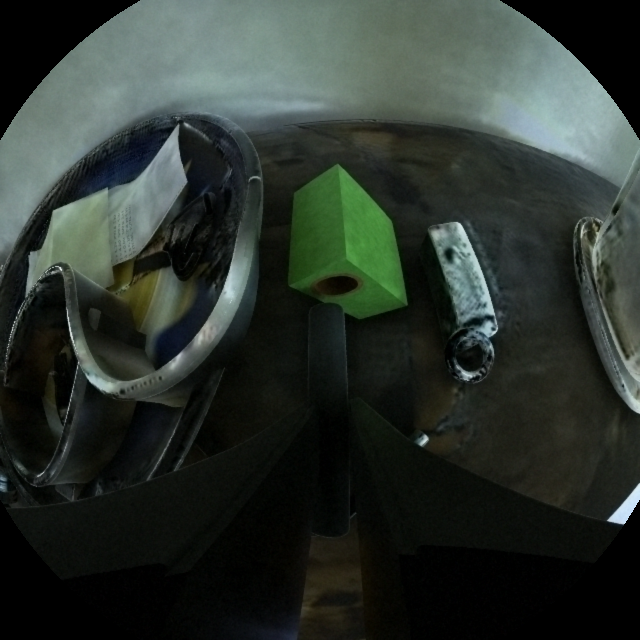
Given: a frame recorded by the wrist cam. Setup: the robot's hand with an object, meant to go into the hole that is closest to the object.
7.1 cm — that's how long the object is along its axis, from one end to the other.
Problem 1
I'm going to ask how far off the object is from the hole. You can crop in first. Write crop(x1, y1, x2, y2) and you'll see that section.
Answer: crop(230, 230, 450, 450)
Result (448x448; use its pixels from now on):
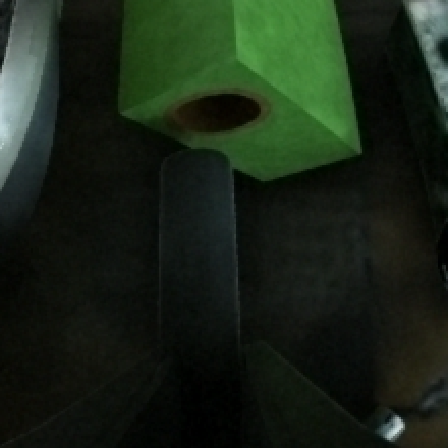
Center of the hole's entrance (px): (217, 114)
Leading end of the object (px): (196, 156)
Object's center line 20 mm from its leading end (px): (198, 284)
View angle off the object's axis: 67 deg
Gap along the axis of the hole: 5.8 mm
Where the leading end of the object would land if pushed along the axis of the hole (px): (195, 123)
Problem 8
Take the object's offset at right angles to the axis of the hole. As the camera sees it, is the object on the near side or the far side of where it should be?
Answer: the far side
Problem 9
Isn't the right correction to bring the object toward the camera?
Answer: Yes
